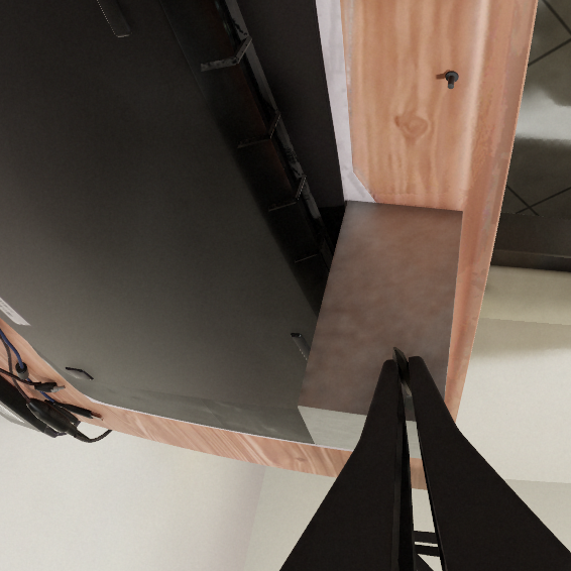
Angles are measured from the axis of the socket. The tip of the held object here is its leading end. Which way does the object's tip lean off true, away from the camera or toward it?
Away
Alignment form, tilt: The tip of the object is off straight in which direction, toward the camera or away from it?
The tip is off straight by 1.7° away from the camera.
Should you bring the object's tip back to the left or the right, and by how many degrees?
The left, 10.4°
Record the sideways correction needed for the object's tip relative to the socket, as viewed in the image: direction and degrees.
Left, 10.4°
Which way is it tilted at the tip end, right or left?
right
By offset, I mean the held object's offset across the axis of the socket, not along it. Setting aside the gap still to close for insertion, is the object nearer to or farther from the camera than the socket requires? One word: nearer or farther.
nearer
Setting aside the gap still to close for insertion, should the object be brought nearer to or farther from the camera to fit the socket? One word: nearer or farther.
farther
